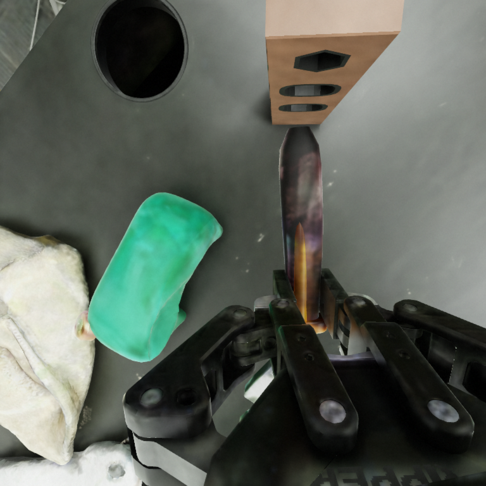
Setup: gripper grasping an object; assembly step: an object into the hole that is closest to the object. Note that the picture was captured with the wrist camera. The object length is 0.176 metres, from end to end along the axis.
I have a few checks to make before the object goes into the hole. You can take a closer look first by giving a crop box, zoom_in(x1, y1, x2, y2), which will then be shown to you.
zoom_in(240, 40, 480, 280)
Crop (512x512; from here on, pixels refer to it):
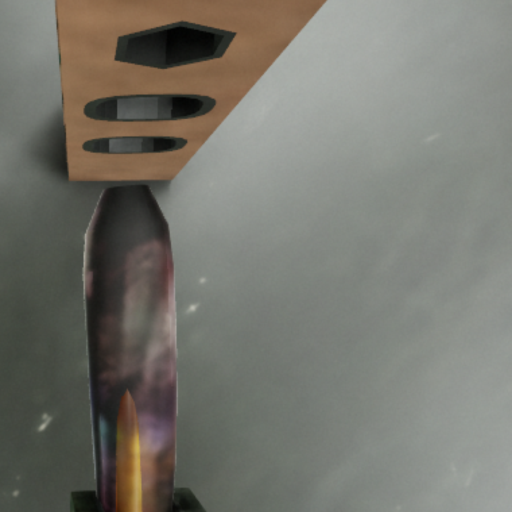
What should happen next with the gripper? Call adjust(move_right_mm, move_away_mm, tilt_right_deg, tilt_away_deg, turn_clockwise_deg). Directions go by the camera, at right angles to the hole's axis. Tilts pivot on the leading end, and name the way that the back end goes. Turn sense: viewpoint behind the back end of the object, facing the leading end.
adjust(4.1, -3.6, -3, 3, 0)
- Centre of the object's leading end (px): (126,188)
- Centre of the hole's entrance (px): (148,108)
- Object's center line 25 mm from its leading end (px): (126,295)
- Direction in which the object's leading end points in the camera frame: [-0.03, -0.99, -0.16]
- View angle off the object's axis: 78 deg
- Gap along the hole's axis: 16 mm
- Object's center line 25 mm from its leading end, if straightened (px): (120,295)
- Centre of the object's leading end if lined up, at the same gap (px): (144,185)
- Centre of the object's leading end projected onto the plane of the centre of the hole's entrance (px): (129,113)
